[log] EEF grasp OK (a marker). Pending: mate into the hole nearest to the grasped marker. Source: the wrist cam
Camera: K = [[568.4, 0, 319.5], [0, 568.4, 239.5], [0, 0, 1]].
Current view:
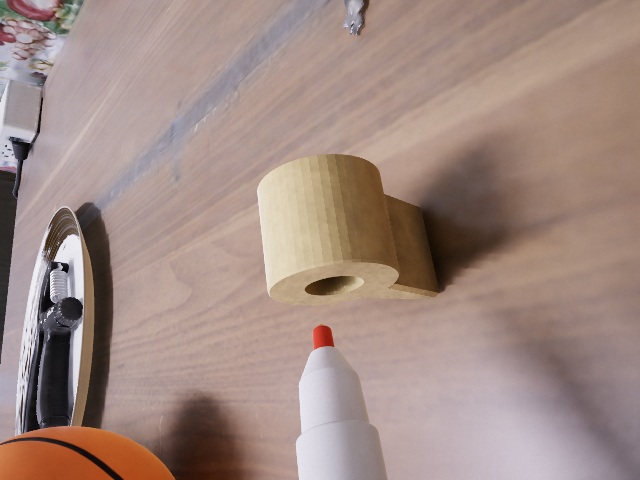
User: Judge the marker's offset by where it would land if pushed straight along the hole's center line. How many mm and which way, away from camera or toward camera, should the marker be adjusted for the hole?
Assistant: 3.7 mm away from the camera.

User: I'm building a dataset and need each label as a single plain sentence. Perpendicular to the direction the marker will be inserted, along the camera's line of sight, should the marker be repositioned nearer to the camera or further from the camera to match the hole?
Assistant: It should be repositioned further from the camera.

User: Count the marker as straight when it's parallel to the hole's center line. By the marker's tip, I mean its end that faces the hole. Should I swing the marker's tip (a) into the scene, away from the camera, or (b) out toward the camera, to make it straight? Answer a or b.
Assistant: b

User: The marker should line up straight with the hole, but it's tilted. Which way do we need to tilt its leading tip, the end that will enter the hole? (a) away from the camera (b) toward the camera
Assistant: b

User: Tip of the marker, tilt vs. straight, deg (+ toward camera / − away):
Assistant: -19.8°

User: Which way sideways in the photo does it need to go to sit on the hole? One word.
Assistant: right
